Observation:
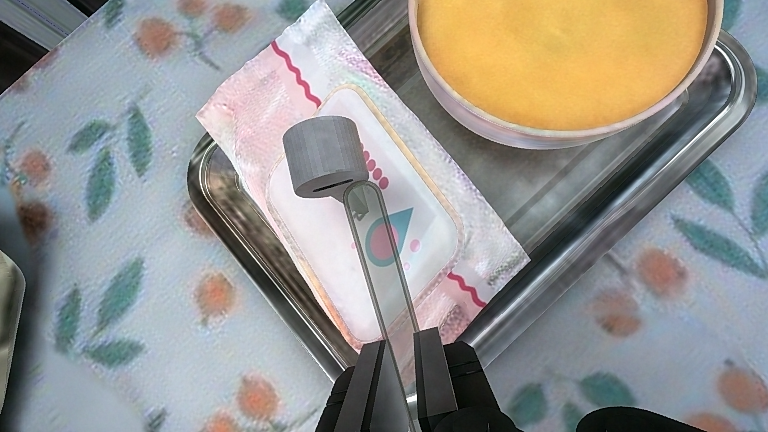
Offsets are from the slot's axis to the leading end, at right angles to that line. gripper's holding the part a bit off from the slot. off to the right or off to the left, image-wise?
to the right

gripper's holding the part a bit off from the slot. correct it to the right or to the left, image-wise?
to the left

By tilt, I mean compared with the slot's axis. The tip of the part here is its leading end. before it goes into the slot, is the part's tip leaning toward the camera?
yes

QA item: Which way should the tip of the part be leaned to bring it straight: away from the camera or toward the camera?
The tip should be leaned 10° away from the camera.

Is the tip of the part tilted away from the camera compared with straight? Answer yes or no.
no
